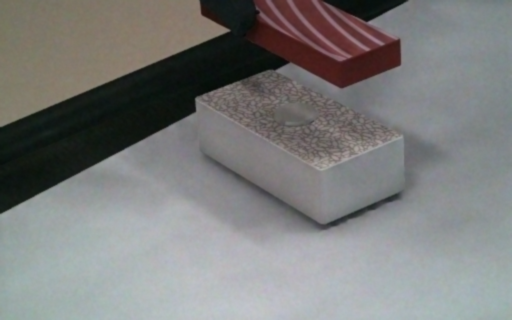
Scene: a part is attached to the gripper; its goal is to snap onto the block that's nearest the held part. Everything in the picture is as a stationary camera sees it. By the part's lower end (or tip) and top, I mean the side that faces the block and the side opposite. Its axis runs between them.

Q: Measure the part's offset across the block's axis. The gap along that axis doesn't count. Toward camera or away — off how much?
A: 3 mm toward the camera.
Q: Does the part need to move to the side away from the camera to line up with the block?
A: Yes
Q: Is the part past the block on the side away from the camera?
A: No
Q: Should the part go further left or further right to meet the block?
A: left
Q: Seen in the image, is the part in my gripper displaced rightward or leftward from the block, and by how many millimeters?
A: Rightward, 2 mm
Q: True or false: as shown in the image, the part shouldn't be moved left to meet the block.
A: False
